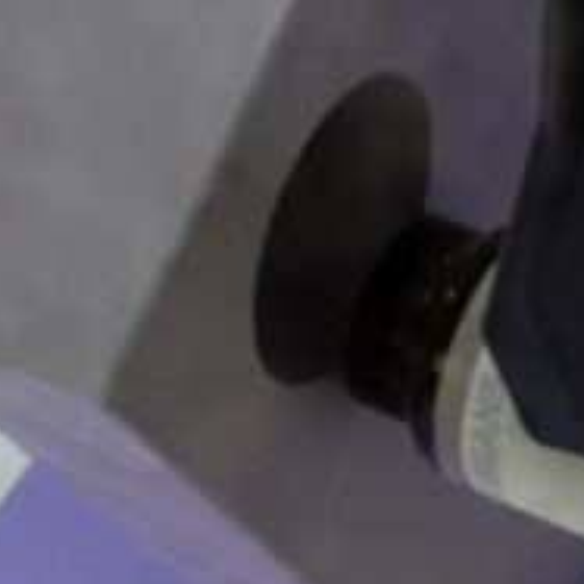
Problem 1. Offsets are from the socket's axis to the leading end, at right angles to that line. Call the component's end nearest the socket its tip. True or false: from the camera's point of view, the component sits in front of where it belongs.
False
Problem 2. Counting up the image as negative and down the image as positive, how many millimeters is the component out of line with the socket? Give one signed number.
+4.7 mm
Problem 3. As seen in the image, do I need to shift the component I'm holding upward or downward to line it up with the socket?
upward
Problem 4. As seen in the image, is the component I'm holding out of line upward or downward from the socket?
downward
